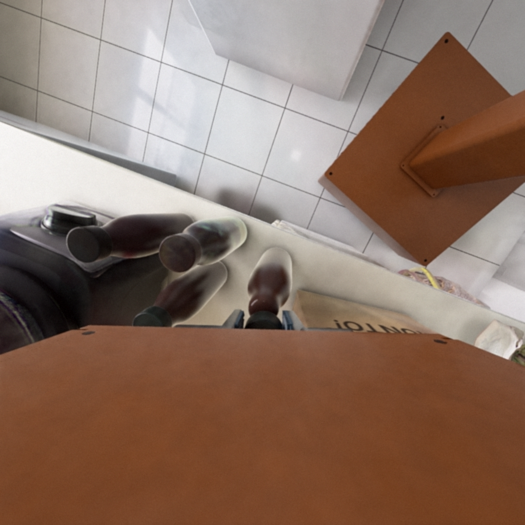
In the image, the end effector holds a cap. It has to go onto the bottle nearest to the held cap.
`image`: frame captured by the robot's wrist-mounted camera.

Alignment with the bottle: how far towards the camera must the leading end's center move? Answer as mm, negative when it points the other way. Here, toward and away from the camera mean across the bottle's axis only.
11.8
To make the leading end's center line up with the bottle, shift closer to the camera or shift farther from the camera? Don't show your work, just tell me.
Closer
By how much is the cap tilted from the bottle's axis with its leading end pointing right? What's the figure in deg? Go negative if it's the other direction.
-1
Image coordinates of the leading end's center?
(264, 328)
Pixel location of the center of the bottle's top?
(262, 312)
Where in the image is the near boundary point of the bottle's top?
(265, 301)
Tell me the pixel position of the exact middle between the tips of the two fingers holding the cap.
(263, 324)
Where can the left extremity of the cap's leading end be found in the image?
(245, 323)
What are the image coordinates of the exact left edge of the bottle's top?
(250, 309)
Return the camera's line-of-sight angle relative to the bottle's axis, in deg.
28°
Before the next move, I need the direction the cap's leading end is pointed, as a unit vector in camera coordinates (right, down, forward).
[0.11, -0.23, 0.97]
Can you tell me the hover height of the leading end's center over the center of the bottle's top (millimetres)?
3.2 mm
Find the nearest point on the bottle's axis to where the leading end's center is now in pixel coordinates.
(261, 314)
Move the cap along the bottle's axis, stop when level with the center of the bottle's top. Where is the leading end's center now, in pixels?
(264, 326)
